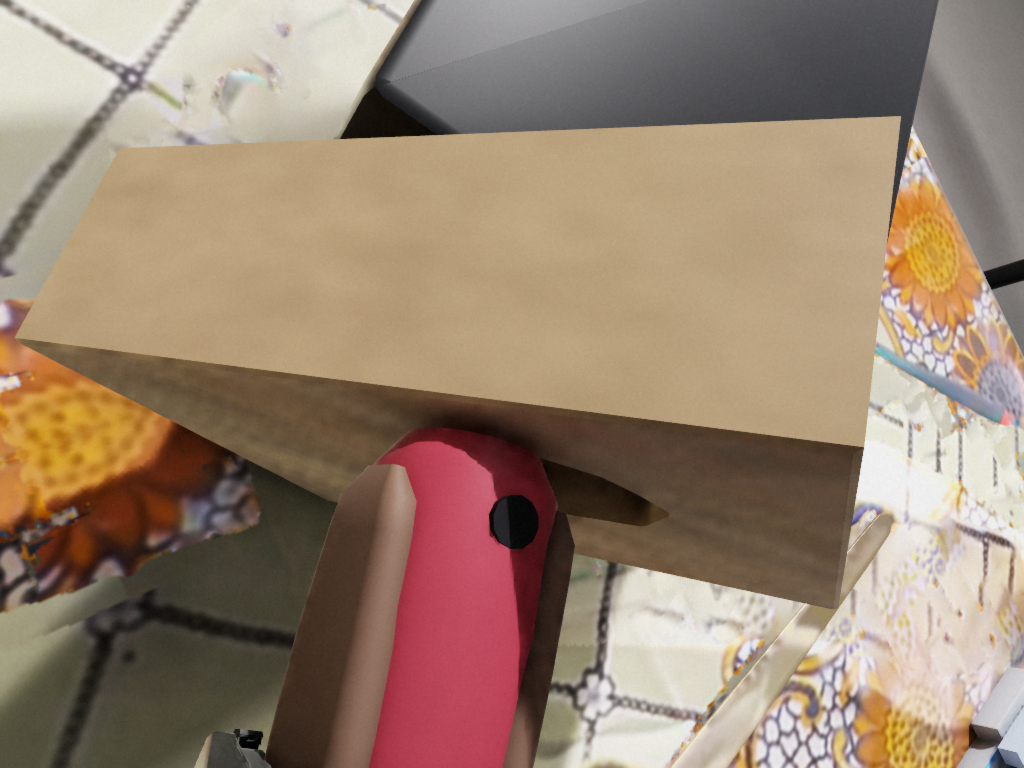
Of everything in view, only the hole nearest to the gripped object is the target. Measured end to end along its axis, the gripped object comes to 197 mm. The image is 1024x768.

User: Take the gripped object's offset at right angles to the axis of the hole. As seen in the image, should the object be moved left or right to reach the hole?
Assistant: Right
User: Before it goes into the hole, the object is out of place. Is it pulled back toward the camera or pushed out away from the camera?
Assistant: Pulled back
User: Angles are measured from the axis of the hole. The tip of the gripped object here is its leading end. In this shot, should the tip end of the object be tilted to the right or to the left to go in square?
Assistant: It should be tilted to the right.
